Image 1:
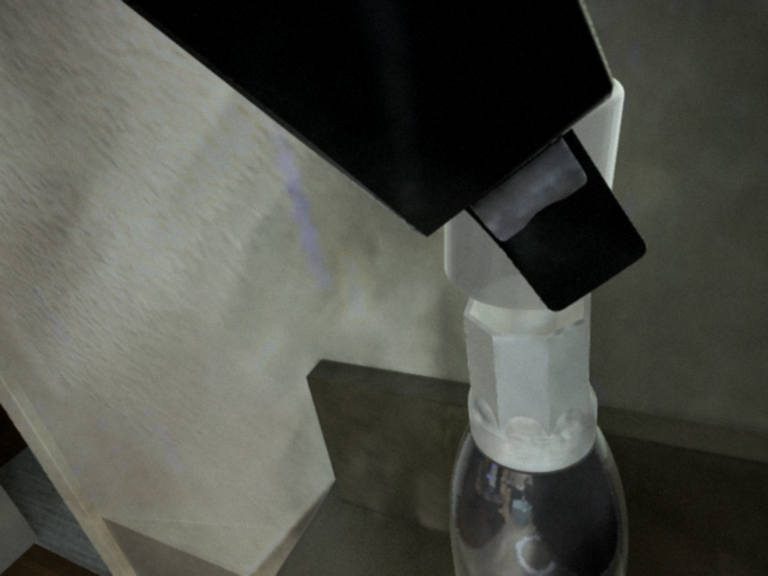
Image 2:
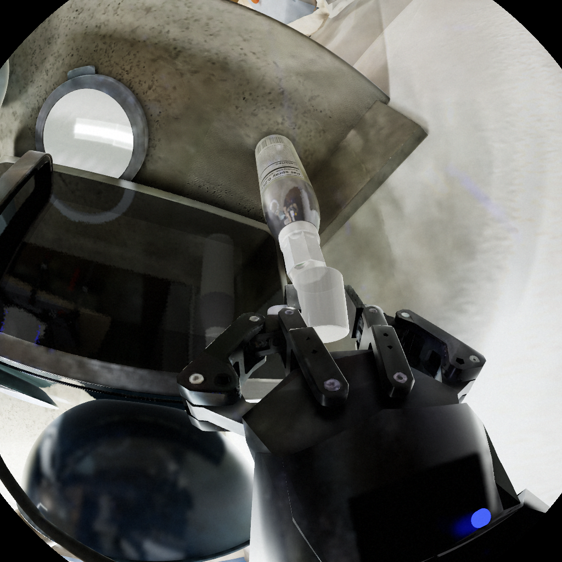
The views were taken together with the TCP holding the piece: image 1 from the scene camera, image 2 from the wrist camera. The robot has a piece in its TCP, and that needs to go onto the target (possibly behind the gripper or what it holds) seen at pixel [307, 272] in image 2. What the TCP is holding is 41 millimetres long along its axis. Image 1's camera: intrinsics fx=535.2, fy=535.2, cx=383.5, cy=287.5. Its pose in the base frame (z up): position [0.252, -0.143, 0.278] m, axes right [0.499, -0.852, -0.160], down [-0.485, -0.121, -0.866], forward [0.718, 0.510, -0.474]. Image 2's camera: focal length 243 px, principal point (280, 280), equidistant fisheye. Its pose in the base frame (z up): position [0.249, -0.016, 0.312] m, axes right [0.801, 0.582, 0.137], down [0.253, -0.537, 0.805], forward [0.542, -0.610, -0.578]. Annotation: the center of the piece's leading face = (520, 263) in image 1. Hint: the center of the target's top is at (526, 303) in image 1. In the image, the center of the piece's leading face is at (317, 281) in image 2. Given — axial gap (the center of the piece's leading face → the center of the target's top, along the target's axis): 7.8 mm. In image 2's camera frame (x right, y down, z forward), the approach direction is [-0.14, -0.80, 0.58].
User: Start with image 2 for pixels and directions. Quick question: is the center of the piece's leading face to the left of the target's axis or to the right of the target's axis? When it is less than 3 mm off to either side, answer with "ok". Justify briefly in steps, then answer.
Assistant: Leading end at (317, 281), target at (307, 272)
Gap along the axis ≈ 7.8 mm
Pushed straight on, it lands at (315, 272)
Its miss has a component of 7.4 px to the right
Scale that way ≈ 1.38 px/mm
Offset = 7.4 / 1.38 = 5.4 mm
Answer: right

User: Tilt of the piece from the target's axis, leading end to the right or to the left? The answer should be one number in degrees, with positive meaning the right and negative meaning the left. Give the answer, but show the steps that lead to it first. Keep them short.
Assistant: Leading end at (317, 281)
30 mm back along its center line: (321, 320)
If it were straight, that would be at (327, 318)
The difference has a component of 6.0 px to the left
At about 1.54 px/mm, that's 6.0 / 1.54 = 3.9 mm
Its back end leans asin(3.9 / 30) = 7° that way, so its leading end points to the right
Answer: 7

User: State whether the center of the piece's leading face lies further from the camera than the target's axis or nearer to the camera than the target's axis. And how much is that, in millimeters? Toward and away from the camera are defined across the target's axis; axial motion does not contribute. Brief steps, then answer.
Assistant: Image 2: leading end at (317, 281), target at (307, 272)
Image 1: leading end at (520, 263), target at (526, 303)
Let g be the gap along the axis, d the offset away from image 2's camera, and s the offset to the right in image 2
s ≈ 5.3 mm
In image 2 it looks 7.4 mm out along the axis: 0.81 g + 0.59 d - 0.01 s = 7.4
In image 1 it looks -1.1 mm across the axis (right is positive): 0.85 d - 0.53 s = -1.1
Solving: g = 7.7 mm, d = 2.0 mm
Answer: further, 2.0 mm

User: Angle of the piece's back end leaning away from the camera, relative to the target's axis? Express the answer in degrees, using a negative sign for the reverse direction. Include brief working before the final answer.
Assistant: Leading end at (317, 281)
30 mm back along its center line: (321, 320)
If it were straight, that would be at (327, 318)
The difference has a component of 0.4 px further from the camera
At about 0.63 px/mm, that's 0.4 / 0.63 = 0.6 mm
Its back end leans asin(0.6 / 30) = 1° that way, so its leading end points nearer to the camera
Answer: 1
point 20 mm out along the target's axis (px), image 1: (523, 225)
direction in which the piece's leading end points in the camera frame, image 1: [0.09, 0.81, 0.57]
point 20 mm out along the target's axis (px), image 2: (313, 296)
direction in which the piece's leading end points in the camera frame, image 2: [-0.02, -0.84, 0.54]
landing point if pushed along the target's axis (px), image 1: (521, 292)

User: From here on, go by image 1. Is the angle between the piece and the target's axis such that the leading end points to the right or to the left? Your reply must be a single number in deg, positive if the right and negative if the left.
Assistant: -5

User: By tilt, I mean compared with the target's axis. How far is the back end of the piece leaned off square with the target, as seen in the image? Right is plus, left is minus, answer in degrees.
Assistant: 5°
